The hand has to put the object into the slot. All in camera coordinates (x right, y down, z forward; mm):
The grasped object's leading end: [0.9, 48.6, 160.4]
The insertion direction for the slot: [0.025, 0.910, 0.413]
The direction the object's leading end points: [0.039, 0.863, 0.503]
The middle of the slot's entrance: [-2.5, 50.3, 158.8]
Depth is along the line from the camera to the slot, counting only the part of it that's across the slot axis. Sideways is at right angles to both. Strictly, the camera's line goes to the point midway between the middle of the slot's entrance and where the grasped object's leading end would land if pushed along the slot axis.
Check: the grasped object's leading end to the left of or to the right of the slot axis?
Right
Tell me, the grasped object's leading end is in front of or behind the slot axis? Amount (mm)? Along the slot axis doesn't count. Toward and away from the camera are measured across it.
Behind, 2.0 mm
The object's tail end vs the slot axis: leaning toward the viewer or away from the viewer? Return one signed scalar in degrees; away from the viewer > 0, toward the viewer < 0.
-5.8
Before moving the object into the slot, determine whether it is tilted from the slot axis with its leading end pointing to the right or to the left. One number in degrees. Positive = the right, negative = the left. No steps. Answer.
1.0
